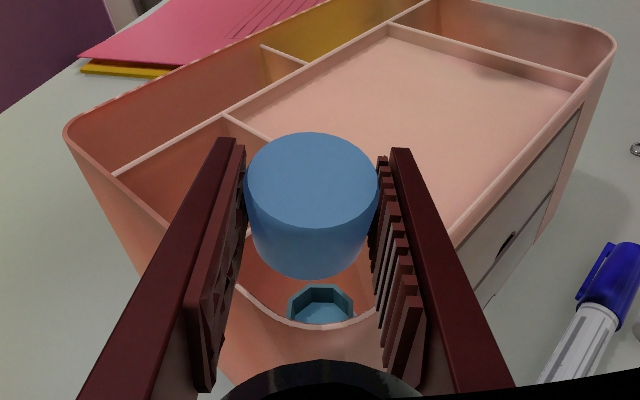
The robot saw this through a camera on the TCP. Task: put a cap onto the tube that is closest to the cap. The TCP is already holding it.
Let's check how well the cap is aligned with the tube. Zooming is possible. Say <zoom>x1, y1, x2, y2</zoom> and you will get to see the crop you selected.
<zoom>200, 100, 500, 400</zoom>
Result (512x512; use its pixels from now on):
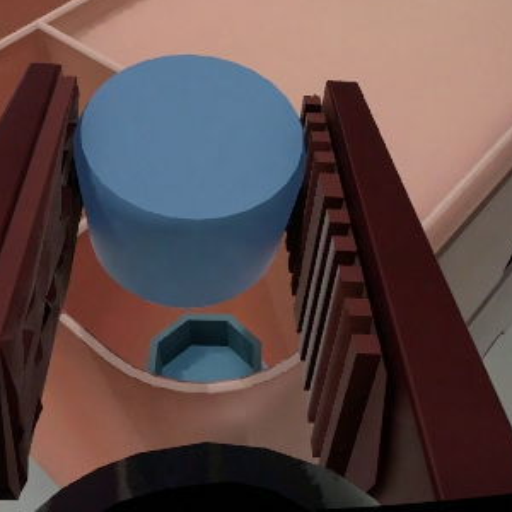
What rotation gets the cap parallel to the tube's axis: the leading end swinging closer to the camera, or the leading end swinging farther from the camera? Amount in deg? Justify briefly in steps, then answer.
If it were straight, the cap would be seen about 42° from end-on
It's seen about 35° from end-on
Its top leans 42 - 35 = 7° closer to the camera, so its leading end points farther from the camera
=> closer, 7°
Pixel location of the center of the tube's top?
(204, 360)
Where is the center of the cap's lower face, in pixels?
(184, 231)
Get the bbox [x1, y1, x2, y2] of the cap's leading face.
[92, 162, 275, 313]
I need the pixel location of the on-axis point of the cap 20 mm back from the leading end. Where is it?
(192, 134)
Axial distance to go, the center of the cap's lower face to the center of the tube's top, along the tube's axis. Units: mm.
33.3 mm
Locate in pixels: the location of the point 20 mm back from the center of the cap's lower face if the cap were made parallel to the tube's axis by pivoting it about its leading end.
(171, 120)
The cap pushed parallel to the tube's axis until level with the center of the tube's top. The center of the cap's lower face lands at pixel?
(200, 363)
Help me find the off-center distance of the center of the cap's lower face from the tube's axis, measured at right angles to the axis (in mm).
0.8 mm
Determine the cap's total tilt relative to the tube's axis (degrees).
10°
